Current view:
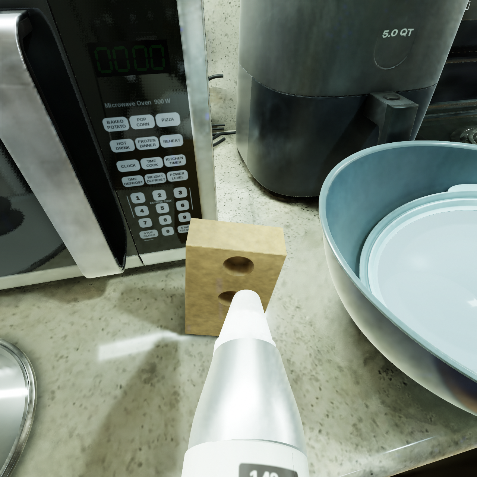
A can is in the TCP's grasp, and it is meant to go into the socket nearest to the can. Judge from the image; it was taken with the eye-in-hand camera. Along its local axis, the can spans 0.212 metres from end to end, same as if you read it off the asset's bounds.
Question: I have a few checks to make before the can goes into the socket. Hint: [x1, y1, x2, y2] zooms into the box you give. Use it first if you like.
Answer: [110, 170, 350, 410]
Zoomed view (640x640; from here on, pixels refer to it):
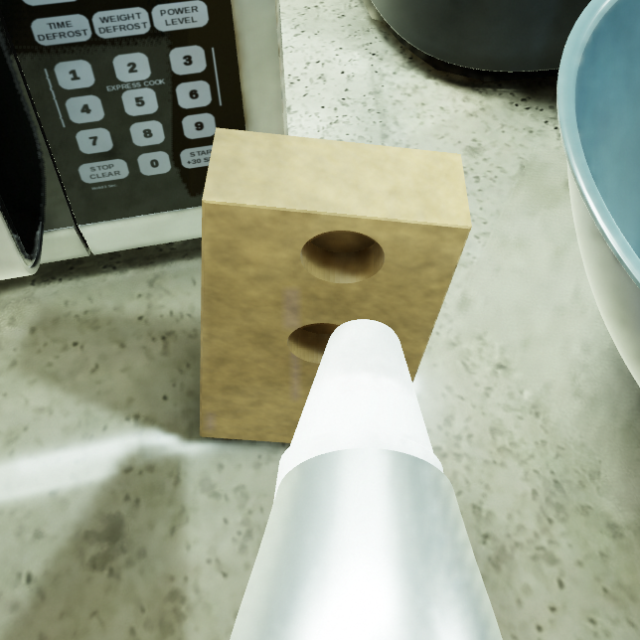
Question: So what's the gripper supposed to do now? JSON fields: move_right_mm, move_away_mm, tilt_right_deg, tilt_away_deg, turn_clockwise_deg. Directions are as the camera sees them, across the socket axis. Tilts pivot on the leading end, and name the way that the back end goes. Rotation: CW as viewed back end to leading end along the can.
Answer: {"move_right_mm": -5.8, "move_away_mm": -3.6, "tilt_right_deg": 2, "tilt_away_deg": 6, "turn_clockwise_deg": 0}
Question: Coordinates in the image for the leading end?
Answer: (364, 336)
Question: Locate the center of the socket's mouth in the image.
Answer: (342, 257)
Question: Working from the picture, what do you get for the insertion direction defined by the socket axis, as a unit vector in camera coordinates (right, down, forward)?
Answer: [0.01, -0.70, 0.72]
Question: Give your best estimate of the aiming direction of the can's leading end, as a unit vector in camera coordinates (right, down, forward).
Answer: [0.04, -0.62, 0.78]
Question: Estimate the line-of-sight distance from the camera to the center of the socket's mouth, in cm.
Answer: 21.3 cm
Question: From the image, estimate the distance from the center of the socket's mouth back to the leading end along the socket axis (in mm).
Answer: 23
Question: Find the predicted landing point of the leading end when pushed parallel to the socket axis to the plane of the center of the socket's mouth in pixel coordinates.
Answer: (363, 266)
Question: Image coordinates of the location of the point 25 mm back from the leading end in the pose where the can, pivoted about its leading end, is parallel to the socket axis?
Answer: (366, 425)
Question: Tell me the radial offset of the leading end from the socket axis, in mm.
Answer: 7
